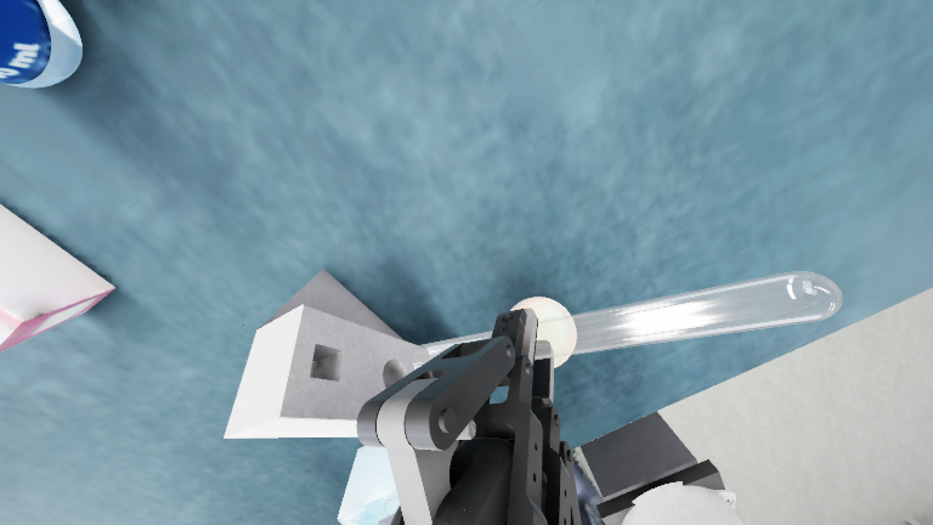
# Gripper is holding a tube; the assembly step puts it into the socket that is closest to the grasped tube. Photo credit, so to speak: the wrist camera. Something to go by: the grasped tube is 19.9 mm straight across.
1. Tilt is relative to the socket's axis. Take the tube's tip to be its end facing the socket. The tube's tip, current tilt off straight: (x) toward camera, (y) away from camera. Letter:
y

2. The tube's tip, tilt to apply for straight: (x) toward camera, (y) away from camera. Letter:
x

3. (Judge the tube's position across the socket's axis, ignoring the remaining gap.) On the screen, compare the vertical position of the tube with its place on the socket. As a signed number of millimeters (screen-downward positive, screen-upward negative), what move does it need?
+5 mm

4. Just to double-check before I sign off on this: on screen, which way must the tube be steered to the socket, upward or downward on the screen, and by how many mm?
Downward, 5 mm

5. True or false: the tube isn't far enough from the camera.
False

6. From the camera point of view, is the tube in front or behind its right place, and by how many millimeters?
Behind, 13 mm

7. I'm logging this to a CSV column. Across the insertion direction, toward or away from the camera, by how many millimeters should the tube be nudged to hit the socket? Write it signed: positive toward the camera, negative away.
13

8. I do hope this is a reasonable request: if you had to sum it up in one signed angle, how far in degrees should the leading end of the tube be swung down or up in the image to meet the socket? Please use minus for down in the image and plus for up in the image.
-8°

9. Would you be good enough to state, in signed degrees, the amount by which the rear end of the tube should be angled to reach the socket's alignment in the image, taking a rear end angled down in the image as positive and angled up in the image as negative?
-8°
